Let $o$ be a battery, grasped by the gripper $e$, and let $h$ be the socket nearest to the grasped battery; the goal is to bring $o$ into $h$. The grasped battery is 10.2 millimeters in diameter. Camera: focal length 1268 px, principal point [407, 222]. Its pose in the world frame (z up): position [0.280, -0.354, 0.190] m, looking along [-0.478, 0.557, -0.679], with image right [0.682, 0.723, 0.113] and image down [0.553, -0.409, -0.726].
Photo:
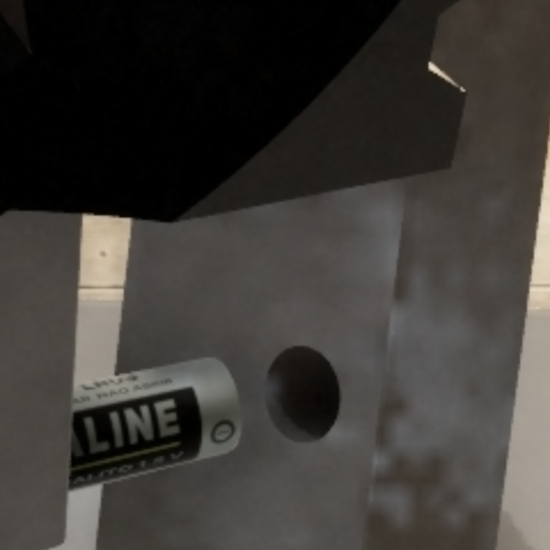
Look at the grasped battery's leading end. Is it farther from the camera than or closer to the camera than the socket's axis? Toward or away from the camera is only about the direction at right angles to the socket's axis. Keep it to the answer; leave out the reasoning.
farther
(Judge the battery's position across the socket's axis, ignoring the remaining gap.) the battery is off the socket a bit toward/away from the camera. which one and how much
away, 0.6 mm
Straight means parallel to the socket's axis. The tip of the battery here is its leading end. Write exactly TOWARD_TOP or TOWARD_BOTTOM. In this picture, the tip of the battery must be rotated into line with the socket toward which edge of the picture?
TOWARD_BOTTOM
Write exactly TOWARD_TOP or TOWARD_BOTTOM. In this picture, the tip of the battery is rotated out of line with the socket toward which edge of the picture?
TOWARD_TOP
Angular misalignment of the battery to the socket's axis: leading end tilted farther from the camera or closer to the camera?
closer
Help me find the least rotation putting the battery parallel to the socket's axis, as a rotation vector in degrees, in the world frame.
[-19, 7, 11]
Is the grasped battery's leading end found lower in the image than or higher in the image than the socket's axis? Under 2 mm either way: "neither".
neither
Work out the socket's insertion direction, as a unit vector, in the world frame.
[0.00, 0.86, -0.51]
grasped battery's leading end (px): [223, 403]
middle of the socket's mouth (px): [301, 394]
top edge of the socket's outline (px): [295, 346]
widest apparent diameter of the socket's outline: 98 px
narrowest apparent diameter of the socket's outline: 75 px
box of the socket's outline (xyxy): [264, 345, 340, 443]
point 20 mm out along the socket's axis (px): [175, 413]
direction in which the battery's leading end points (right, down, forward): [0.82, -0.12, 0.56]
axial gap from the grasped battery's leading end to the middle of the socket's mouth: 12.3 mm
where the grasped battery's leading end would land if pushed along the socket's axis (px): [297, 392]
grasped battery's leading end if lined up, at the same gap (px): [227, 405]
